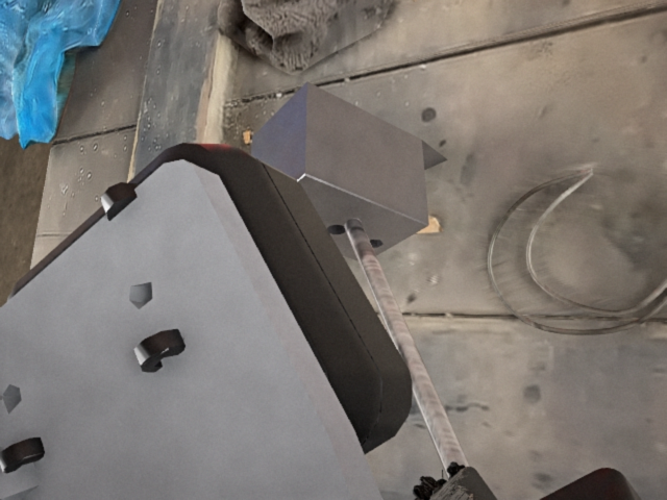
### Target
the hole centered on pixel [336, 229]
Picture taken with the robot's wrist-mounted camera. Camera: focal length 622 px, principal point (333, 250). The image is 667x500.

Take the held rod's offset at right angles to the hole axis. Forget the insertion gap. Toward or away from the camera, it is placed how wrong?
Too much toward the camera
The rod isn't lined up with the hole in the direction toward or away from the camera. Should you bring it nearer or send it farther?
Farther
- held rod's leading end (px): (352, 224)
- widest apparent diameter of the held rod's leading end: 17 px
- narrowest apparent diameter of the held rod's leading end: 12 px
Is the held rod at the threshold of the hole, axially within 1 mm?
no
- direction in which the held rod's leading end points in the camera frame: [-0.25, -0.66, 0.70]
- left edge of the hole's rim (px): (326, 229)
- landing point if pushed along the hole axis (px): (352, 209)
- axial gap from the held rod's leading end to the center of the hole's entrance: 6.9 mm
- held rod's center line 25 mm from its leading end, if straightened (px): (353, 283)
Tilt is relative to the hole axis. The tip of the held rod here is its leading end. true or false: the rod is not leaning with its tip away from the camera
false
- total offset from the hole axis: 17.2 mm
